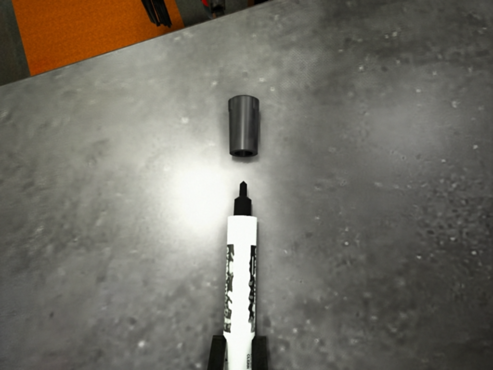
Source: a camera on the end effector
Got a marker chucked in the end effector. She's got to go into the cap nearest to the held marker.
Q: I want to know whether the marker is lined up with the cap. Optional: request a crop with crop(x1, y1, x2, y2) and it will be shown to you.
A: crop(180, 130, 300, 250)
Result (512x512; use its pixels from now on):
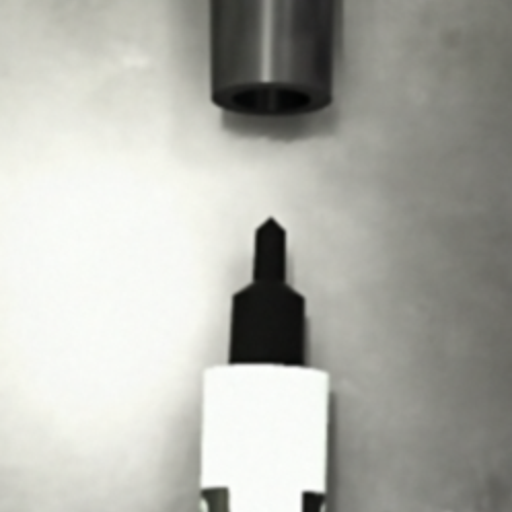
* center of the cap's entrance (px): (271, 99)
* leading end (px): (271, 216)
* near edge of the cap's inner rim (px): (271, 88)
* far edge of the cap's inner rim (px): (271, 110)
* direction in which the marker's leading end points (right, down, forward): [0.03, -0.97, 0.24]
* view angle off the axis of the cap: 74°
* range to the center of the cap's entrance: 19.0 cm
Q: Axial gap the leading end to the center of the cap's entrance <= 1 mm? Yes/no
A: no
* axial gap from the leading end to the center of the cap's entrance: 15.5 mm
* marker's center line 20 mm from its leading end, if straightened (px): (269, 367)
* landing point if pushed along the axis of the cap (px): (272, 103)
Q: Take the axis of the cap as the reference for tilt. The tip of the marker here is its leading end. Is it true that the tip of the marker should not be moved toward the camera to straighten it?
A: No
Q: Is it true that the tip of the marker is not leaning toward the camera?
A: Yes
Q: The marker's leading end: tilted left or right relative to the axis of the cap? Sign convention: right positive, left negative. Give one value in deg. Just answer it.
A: 1
